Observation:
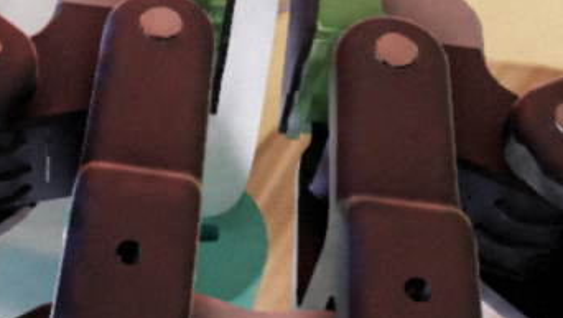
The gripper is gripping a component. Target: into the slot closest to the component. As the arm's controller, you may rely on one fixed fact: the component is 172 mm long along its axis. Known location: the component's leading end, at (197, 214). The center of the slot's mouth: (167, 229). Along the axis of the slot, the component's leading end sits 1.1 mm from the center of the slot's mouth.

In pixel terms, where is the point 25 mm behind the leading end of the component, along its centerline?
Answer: (214, 133)
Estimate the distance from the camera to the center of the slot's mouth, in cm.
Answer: 22.8 cm
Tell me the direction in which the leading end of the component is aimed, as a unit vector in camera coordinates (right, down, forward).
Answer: [-0.05, 0.63, 0.77]
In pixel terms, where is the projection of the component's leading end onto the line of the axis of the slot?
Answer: (168, 226)
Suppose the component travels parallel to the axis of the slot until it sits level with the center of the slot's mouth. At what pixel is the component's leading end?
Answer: (196, 218)
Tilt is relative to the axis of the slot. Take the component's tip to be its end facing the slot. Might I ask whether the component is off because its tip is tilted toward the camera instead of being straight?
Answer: No
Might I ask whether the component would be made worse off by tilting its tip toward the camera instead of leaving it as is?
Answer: No
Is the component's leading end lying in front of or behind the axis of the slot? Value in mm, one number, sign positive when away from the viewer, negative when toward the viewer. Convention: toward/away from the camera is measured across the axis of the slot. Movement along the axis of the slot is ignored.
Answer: +4.1
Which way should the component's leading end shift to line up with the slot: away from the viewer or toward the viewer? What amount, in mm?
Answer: 4.1 mm toward
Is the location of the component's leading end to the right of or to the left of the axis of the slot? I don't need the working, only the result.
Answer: Right
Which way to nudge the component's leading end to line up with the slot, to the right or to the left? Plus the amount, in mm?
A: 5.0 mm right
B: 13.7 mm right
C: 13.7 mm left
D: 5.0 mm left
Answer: D
